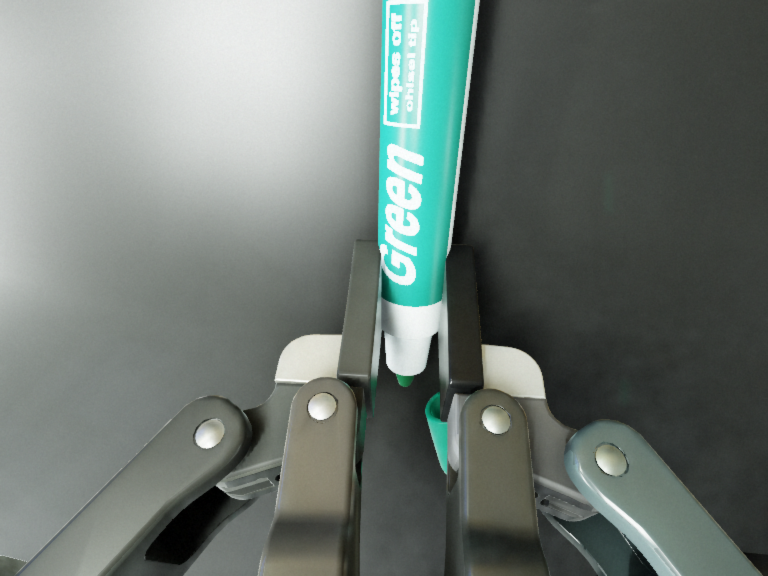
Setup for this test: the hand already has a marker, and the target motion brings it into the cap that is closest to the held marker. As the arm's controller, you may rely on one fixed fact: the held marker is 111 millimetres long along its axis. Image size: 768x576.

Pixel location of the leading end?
[404, 383]
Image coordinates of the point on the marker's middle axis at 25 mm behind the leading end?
[409, 308]
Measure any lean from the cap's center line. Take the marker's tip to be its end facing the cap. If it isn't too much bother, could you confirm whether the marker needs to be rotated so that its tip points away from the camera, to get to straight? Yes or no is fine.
No
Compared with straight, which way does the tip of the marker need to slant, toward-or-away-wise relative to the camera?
Toward the camera
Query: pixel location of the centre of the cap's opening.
[450, 403]
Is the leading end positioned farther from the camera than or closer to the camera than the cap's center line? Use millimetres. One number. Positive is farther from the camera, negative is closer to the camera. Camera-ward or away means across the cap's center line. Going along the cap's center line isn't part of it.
-0.1
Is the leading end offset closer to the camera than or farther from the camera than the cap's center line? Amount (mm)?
0.1 mm closer
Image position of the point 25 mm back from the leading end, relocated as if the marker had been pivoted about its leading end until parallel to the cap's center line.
[372, 311]
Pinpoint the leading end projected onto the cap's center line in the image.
[436, 370]
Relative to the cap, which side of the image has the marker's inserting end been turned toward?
Left
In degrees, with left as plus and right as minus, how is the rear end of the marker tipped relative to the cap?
-22°
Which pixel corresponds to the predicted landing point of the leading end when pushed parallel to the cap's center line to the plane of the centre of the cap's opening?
[419, 417]
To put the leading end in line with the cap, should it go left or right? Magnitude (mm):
10.0 mm right
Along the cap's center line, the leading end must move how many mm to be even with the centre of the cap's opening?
12.9 mm
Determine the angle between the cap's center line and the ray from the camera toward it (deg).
52
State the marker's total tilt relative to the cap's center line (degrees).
24
